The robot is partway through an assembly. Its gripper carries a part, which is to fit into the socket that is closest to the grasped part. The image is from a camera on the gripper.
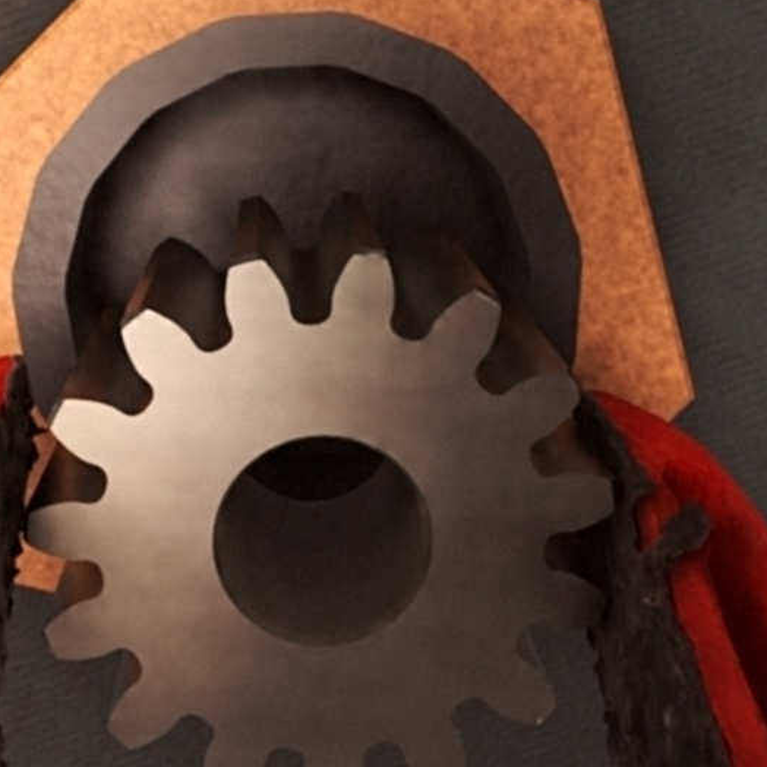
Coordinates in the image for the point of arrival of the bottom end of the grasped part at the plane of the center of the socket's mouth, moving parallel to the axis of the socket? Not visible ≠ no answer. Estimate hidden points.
(309, 395)
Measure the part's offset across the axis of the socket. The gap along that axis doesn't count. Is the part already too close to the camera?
No
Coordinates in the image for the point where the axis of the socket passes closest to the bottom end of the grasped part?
(301, 315)
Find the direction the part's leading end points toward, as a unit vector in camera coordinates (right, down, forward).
[-0.02, -0.11, 0.99]
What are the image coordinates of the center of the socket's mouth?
(299, 296)
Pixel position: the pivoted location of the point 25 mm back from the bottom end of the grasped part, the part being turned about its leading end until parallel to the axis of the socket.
(324, 533)
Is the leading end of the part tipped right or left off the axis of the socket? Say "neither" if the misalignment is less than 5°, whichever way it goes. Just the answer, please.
neither
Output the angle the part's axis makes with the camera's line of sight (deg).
19°
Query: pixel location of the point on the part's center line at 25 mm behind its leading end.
(322, 538)
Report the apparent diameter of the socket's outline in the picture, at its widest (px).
464 px
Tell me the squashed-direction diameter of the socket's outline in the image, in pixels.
453 px
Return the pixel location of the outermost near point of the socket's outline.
(272, 64)
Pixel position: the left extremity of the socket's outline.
(66, 324)
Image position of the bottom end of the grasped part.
(312, 420)
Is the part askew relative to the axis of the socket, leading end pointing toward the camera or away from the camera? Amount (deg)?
toward, 1°
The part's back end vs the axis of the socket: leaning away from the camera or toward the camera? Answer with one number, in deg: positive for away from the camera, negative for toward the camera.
1
